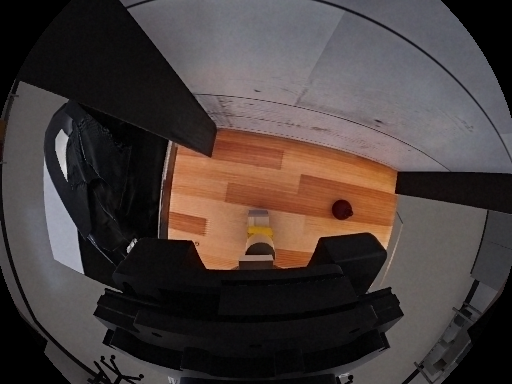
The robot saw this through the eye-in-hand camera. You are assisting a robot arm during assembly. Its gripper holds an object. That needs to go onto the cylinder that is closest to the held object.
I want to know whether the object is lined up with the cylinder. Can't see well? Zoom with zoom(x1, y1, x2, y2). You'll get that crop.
zoom(210, 210, 310, 310)
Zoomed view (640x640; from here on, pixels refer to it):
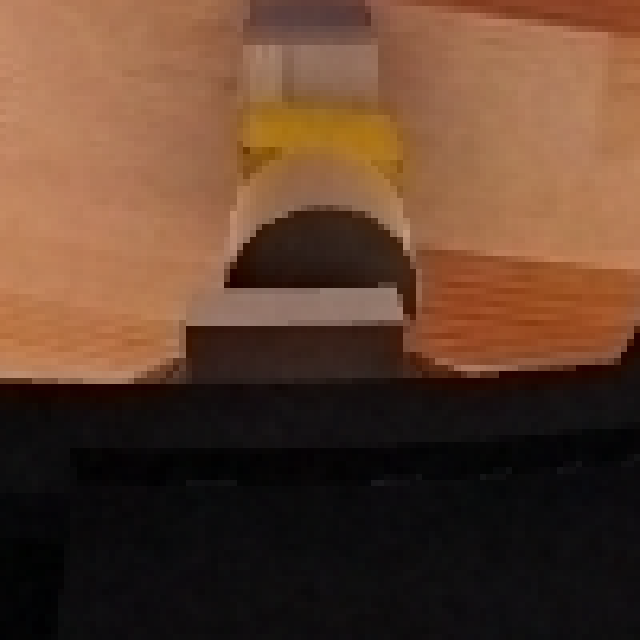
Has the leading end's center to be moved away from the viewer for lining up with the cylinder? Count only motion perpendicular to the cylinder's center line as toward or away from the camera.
No
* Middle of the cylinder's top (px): (322, 296)
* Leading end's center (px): (294, 380)
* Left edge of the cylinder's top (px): (222, 298)
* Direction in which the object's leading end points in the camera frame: [-0.02, 0.00, 1.00]
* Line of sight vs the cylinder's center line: 25°
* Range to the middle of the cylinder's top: 18.4 cm
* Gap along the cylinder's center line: 0.0135 m
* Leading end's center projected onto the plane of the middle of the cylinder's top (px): (293, 338)
